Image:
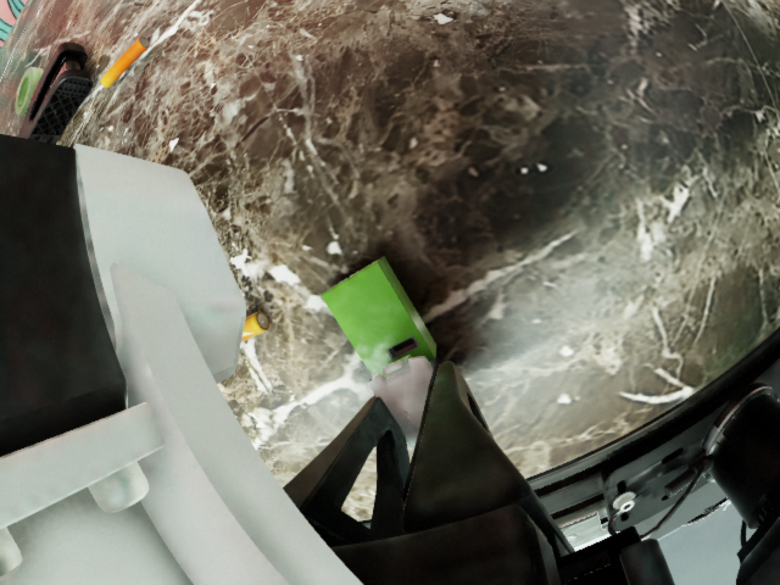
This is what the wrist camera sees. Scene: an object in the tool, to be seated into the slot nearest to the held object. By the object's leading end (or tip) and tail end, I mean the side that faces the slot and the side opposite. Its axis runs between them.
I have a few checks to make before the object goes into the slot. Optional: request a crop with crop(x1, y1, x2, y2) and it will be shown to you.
crop(320, 280, 450, 410)
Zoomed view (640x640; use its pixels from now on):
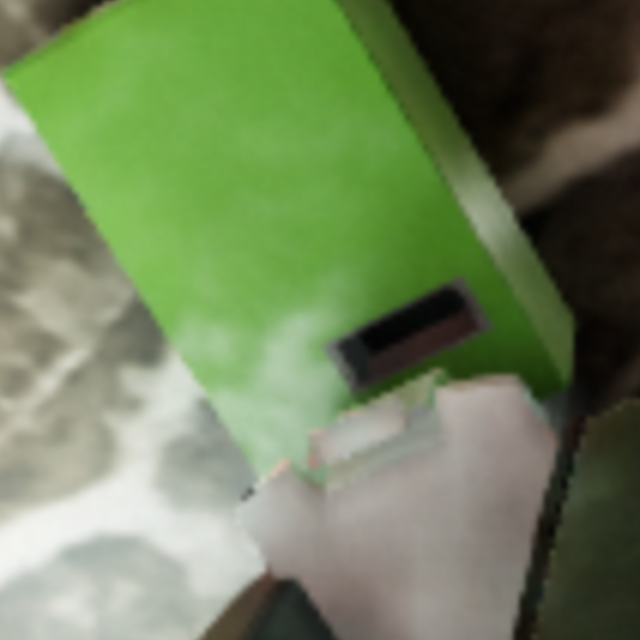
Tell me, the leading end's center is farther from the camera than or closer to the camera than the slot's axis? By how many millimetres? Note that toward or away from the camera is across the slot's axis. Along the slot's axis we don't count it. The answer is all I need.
3.0 mm farther
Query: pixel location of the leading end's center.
(389, 400)
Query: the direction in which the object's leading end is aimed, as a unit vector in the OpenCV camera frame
[0.16, -0.23, 0.96]
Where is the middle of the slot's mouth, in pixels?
(406, 336)
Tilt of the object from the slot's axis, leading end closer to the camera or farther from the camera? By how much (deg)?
1° farther
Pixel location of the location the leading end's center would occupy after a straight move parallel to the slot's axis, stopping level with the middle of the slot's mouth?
(399, 369)
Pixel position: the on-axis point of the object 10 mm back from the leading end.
(371, 456)
